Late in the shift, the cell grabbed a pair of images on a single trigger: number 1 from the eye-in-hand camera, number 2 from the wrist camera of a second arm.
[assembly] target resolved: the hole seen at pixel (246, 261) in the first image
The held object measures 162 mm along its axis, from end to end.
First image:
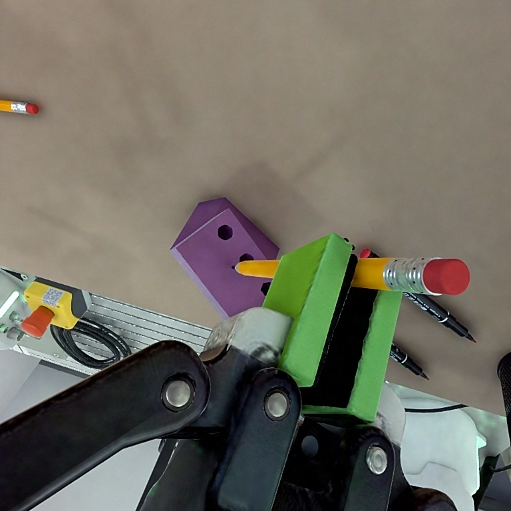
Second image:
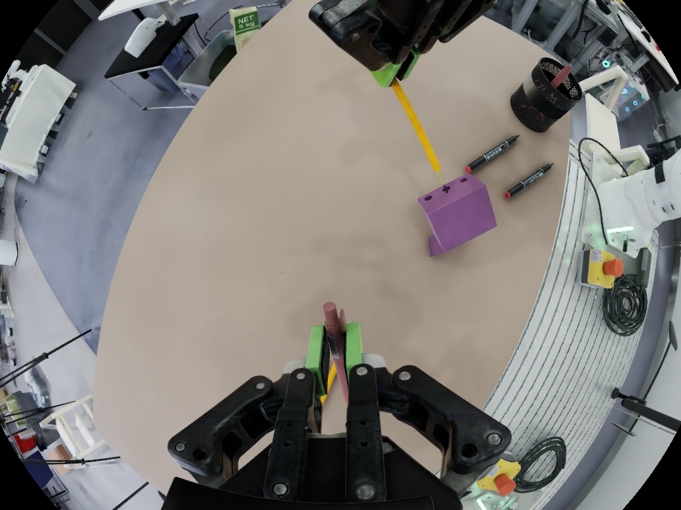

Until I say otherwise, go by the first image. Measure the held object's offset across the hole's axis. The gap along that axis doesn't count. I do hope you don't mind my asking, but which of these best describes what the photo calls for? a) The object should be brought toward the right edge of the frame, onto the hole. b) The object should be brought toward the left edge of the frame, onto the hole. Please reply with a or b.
a
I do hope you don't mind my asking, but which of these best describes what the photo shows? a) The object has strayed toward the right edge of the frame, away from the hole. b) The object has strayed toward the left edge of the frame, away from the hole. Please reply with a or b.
b
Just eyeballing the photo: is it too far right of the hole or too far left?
It's too far left.
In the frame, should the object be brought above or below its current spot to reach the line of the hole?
Above
